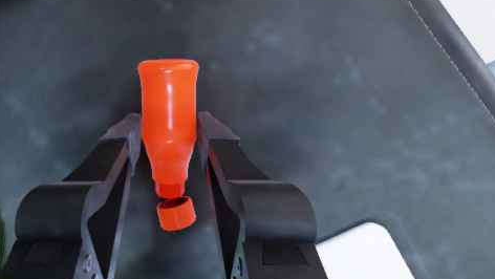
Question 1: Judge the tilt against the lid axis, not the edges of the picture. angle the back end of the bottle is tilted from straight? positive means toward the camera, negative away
+15°

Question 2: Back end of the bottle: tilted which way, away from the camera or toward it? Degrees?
Toward the camera, 15°

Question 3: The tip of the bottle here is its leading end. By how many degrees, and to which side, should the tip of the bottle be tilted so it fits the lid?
12° to the right

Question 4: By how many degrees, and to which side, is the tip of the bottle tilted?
12° to the left

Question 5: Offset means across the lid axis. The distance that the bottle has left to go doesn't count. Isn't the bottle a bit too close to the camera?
Yes
